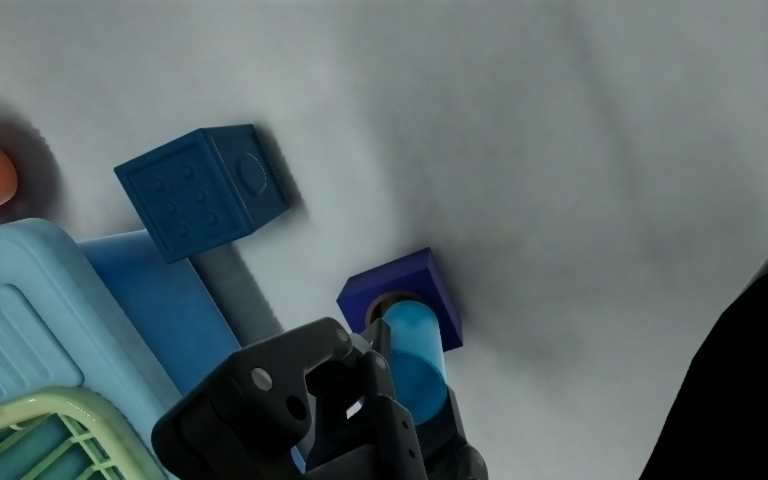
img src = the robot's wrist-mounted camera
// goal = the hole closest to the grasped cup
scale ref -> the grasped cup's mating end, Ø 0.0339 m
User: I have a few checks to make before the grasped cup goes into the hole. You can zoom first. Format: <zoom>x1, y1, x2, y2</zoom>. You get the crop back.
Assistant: <zoom>340, 250, 490, 400</zoom>
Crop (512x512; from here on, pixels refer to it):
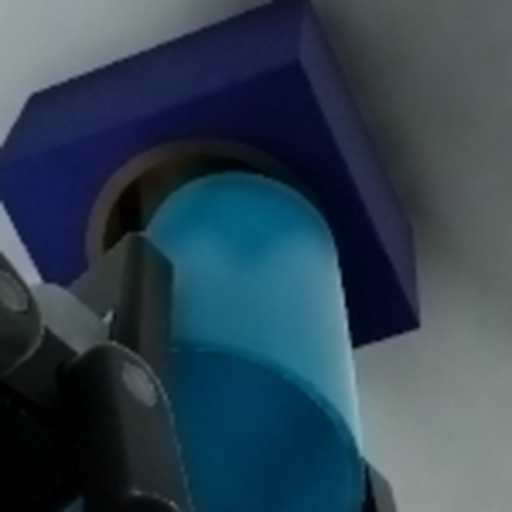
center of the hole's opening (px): [209, 252]
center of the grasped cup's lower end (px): [240, 254]
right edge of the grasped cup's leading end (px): [335, 273]
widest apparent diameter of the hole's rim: 216 px
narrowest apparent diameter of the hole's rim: 188 px
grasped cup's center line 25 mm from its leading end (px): [224, 345]
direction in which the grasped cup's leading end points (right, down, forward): [0.15, -0.33, 0.93]
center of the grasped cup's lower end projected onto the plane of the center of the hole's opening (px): [241, 252]
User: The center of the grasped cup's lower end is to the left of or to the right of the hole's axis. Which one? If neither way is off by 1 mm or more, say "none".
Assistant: right
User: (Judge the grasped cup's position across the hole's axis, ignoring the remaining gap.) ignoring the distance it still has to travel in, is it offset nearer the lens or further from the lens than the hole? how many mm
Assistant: nearer the lens, 1 mm
